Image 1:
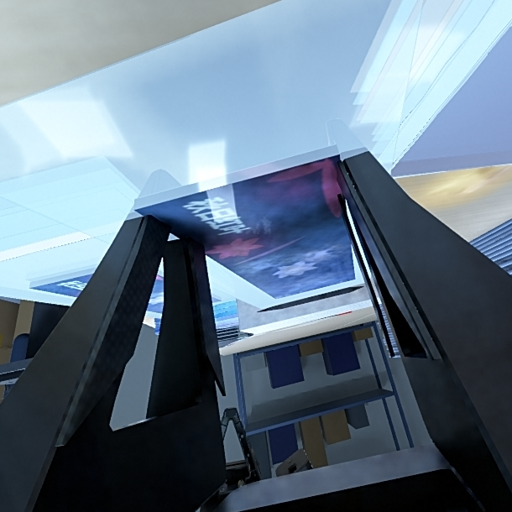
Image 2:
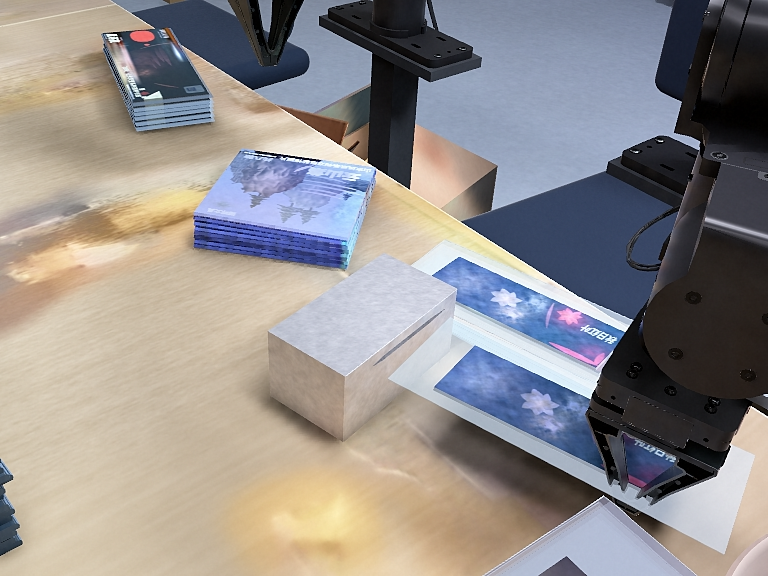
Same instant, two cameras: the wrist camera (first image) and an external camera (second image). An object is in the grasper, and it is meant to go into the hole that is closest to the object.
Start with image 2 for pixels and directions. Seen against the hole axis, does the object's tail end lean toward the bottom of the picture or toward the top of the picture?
up

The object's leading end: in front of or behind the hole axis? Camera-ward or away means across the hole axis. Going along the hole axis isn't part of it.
in front

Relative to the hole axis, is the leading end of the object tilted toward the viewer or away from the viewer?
toward

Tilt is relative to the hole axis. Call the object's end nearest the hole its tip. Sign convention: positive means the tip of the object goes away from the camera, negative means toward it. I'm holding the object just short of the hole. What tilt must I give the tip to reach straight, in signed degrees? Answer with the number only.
5
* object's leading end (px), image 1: [315, 295]
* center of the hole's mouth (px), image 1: [310, 299]
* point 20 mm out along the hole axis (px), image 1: [309, 295]
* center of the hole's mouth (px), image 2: [410, 336]
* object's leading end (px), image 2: [419, 346]
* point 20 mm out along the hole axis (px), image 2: [436, 349]
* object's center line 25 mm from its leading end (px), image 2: [454, 362]
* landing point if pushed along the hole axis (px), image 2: [407, 339]
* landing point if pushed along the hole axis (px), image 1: [315, 297]

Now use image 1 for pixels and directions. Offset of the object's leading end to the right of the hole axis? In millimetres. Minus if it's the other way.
3

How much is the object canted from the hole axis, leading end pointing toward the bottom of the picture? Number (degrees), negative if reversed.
1
